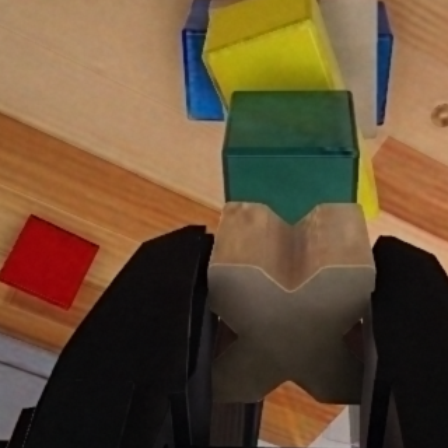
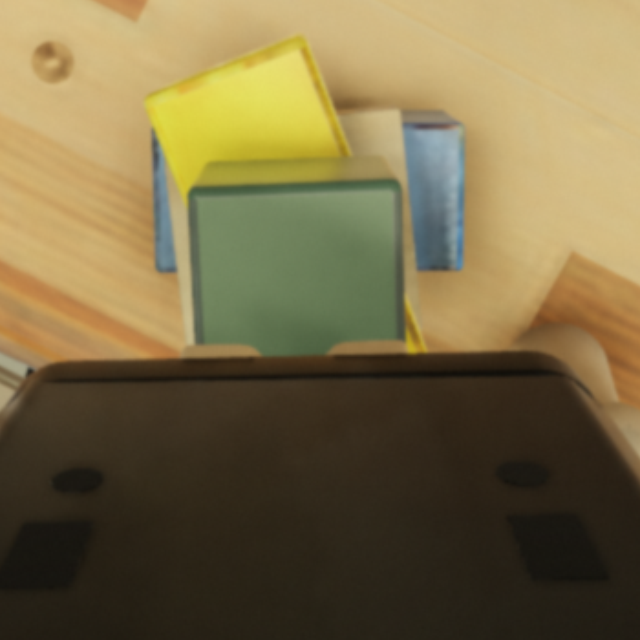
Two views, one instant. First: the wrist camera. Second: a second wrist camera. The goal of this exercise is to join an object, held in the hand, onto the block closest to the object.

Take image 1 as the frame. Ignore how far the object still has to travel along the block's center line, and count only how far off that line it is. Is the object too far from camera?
No
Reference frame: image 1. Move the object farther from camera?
Yes
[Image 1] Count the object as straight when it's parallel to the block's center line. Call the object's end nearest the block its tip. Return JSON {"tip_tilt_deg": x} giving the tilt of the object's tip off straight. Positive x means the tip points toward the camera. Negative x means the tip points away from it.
{"tip_tilt_deg": -13}
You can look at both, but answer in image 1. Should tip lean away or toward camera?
toward
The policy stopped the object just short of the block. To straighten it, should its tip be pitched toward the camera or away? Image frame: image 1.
Its tip should be pitched toward the camera.
